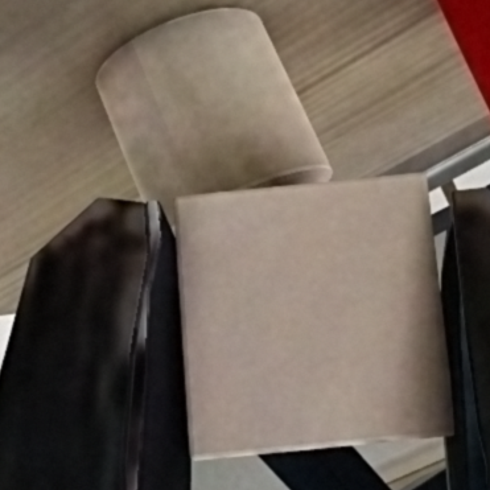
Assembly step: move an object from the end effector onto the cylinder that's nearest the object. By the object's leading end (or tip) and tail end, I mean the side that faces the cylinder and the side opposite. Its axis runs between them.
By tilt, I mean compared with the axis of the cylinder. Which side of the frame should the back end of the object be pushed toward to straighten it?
Right

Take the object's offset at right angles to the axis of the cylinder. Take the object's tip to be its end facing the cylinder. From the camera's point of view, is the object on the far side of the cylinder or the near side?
The near side

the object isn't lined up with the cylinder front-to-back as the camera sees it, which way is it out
forward, toward the camera

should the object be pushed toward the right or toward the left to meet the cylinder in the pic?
toward the left
